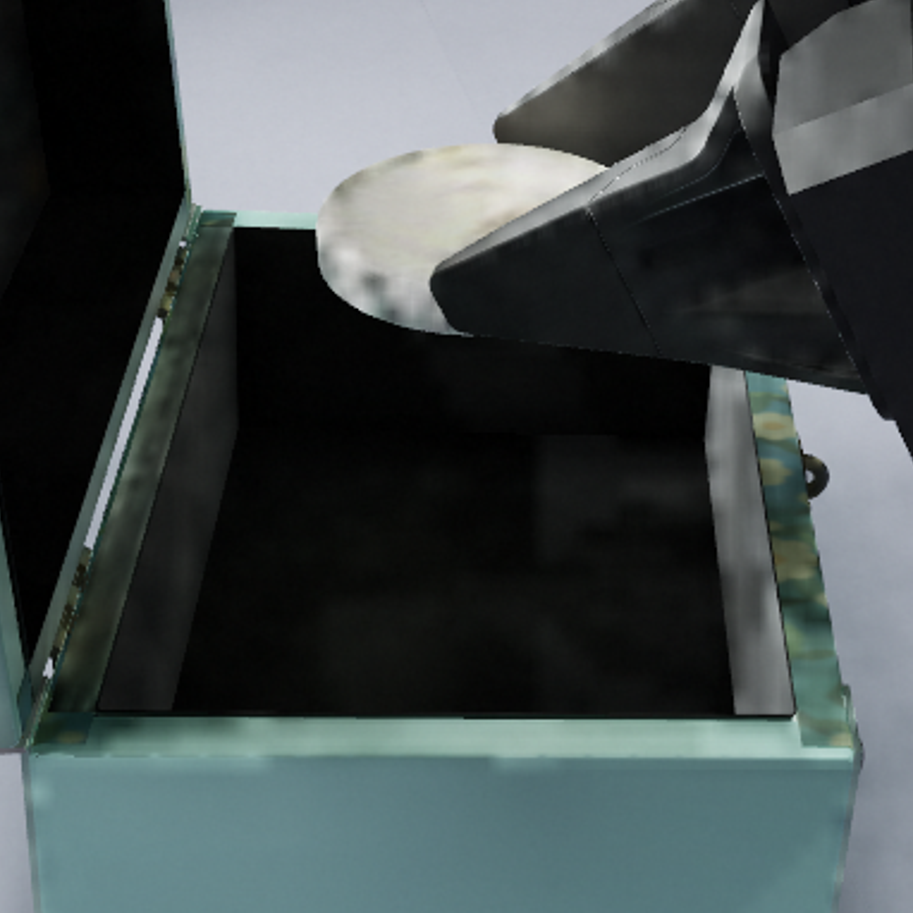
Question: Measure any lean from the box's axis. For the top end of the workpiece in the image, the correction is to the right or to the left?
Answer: right

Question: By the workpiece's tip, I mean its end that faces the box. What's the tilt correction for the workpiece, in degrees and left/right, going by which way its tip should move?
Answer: 2° left

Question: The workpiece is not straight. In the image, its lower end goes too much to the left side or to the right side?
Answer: right

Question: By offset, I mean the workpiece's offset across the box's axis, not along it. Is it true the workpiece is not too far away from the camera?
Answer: No

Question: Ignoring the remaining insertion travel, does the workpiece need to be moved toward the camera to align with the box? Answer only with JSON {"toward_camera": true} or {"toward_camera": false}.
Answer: {"toward_camera": true}

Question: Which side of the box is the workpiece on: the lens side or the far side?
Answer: the far side

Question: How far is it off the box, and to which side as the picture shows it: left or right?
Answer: 1.2 mm to the right

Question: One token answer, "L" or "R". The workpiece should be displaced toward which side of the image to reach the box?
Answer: L

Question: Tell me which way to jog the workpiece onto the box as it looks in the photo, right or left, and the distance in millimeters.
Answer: Left, 1.2 millimeters

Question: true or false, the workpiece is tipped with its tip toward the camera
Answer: true

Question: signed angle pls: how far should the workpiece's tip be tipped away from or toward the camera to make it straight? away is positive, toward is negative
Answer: +3°

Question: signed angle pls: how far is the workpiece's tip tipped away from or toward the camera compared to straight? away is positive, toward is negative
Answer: -3°
